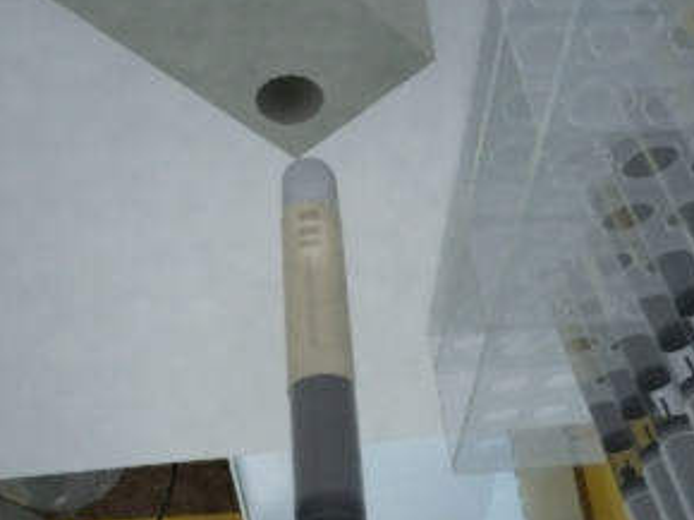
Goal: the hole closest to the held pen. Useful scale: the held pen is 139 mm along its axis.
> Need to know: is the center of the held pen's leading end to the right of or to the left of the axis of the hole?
Right
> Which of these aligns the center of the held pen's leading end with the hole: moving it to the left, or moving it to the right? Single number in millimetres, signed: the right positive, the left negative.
-2.5
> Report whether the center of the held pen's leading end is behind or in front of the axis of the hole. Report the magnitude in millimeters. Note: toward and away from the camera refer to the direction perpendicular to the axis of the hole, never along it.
Behind, 8.1 mm
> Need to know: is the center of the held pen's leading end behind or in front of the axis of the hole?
Behind
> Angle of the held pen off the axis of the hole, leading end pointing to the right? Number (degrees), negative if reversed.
-1
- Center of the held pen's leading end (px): (307, 171)
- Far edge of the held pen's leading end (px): (308, 188)
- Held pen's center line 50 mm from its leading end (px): (324, 430)
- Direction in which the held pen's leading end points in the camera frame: [-0.07, -0.79, 0.60]
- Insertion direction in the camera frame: [-0.06, -0.79, 0.61]
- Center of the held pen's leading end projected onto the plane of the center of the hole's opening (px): (305, 133)
